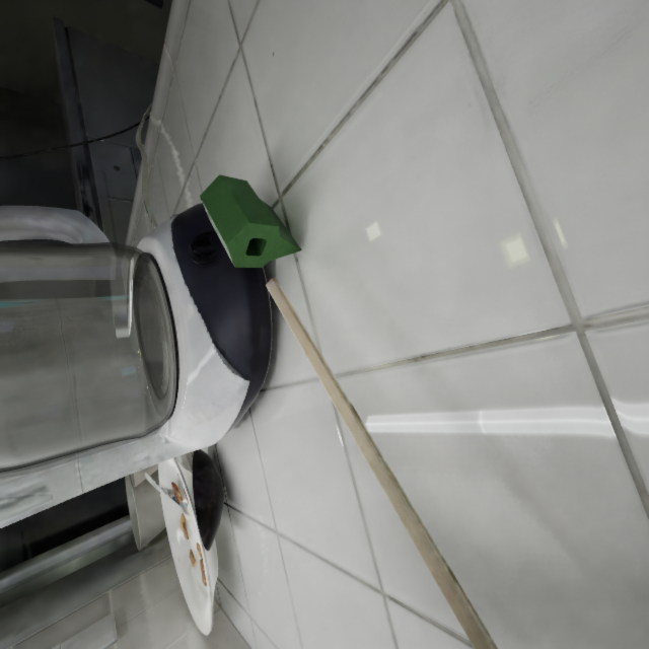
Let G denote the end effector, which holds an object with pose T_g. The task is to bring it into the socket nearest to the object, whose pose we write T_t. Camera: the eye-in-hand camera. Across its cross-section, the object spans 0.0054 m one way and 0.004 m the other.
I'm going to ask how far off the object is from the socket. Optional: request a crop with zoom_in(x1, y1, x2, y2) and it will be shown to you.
zoom_in(220, 220, 340, 340)
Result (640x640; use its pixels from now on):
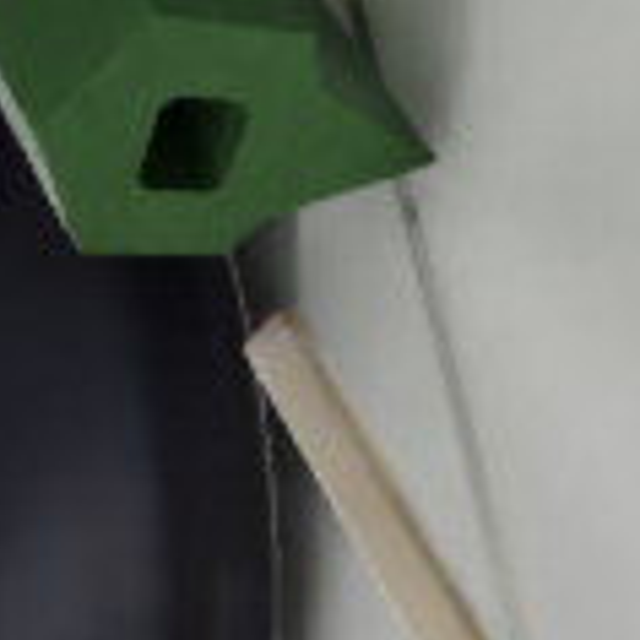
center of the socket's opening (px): (193, 146)
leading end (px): (275, 335)
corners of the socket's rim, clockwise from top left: (164, 94), (255, 102), (220, 193), (132, 189)
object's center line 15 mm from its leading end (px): (348, 459)
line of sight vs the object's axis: 50.7°
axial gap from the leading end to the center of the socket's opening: 25.5 mm
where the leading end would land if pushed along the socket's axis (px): (164, 149)
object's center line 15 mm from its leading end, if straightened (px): (349, 460)
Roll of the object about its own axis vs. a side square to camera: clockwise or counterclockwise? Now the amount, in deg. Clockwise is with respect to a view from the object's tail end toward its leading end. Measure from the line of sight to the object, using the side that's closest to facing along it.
Hard to tell from this view: probably between 6.0° counterclockwise and 36.0° counterclockwise. A closer look or another angle would help.
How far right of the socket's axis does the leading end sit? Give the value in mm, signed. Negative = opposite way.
-2.5
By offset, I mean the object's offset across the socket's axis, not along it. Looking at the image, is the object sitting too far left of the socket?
Yes
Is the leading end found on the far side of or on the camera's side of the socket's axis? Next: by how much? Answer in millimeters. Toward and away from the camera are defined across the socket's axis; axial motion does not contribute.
1.5 mm to the camera's side
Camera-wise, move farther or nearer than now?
Farther
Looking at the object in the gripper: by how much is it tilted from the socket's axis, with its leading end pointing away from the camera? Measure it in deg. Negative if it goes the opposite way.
0.8
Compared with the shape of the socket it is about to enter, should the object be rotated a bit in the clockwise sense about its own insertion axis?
No
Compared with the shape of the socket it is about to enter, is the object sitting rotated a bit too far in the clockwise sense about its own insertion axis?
Yes
